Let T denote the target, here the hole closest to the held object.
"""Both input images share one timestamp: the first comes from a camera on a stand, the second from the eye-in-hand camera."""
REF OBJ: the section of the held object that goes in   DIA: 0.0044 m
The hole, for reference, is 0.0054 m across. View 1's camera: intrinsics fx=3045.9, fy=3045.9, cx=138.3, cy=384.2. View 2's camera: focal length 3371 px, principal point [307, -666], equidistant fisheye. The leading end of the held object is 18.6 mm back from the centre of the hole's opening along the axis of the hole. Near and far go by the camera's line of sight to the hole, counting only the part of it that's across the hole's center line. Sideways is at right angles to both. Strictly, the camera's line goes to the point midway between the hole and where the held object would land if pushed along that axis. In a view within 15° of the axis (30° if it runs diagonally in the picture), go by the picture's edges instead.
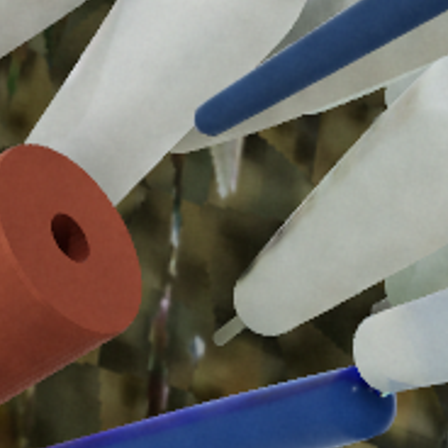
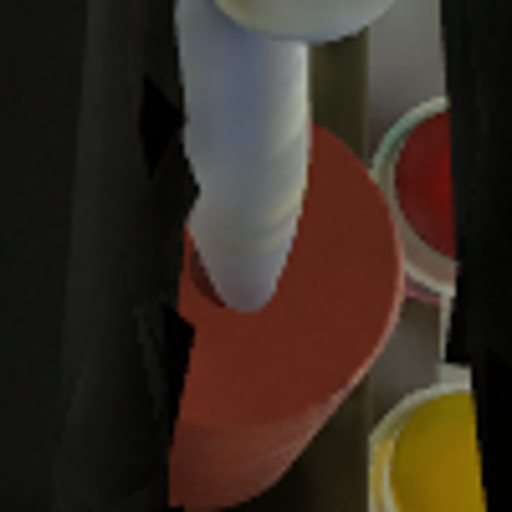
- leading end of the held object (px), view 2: [245, 285]
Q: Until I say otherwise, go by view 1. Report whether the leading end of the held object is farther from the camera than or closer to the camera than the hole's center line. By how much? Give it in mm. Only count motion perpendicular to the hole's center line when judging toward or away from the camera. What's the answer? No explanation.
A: 0 mm
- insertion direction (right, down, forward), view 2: [0.04, 0.29, 0.96]
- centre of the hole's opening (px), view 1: [70, 237]
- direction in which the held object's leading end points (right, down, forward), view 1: [-0.70, 0.38, 0.61]
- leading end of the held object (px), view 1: [198, 126]
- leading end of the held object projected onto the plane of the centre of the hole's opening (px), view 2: [263, 289]
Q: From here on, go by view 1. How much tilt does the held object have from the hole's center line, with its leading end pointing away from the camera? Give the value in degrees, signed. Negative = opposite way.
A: 5
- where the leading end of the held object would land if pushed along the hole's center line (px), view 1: [55, 216]
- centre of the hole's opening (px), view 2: [231, 265]
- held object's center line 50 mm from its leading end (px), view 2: [243, 178]
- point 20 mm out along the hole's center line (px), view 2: [209, 258]
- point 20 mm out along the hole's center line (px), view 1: [224, 141]
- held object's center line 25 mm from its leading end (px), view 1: [397, 4]
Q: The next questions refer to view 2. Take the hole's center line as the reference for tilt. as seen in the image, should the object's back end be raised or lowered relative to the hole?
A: it should be lowered.
